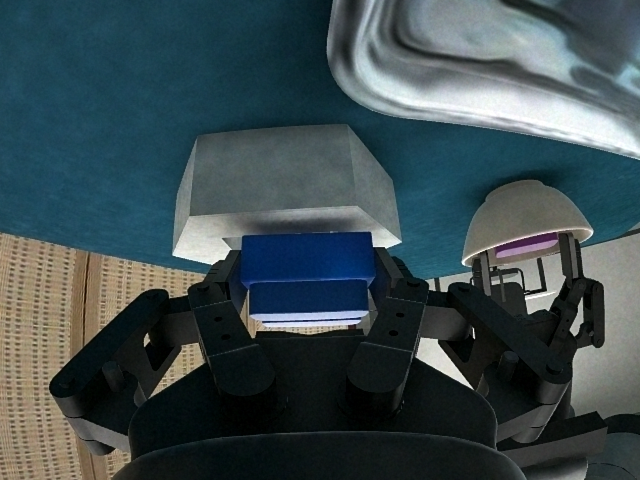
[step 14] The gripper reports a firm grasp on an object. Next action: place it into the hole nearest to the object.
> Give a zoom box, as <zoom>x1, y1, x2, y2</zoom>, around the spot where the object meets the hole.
<zoom>130, 90, 520, 480</zoom>
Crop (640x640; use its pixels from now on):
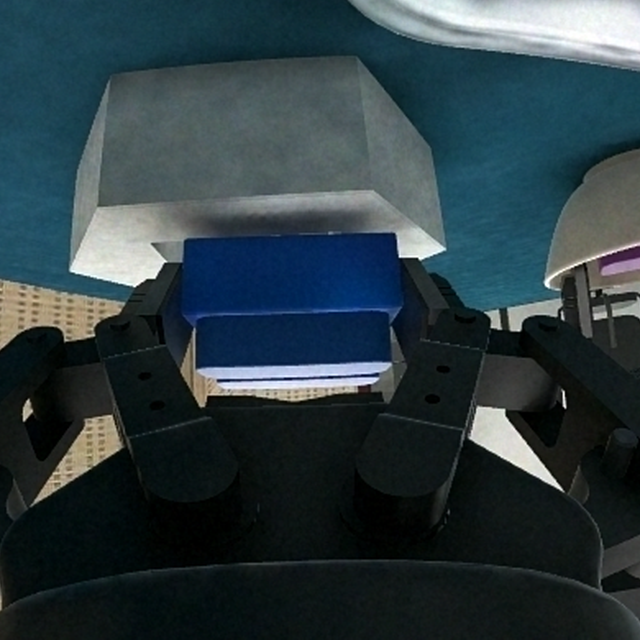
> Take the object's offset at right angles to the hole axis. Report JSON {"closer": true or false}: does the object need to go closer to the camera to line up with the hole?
{"closer": false}
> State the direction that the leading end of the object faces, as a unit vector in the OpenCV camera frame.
[-0.04, -0.93, 0.36]
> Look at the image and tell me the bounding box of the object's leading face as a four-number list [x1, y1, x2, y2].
[183, 230, 396, 296]
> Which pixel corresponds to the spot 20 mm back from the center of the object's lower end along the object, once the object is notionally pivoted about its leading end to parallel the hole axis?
[295, 328]
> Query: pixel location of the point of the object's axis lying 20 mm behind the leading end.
[293, 327]
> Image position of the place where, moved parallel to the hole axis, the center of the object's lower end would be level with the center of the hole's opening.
[290, 241]
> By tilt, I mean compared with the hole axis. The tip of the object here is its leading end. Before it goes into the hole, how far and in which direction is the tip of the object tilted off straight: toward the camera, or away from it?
5° away from the camera
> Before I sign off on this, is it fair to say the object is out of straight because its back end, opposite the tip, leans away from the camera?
No
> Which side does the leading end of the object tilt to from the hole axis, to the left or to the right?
Right
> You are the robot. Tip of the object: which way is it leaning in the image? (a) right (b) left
a
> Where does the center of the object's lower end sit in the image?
[292, 268]
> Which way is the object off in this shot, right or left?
It's off to the right.
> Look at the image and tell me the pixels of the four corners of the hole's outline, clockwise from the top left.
[149, 242], [341, 231], [331, 277], [189, 285]
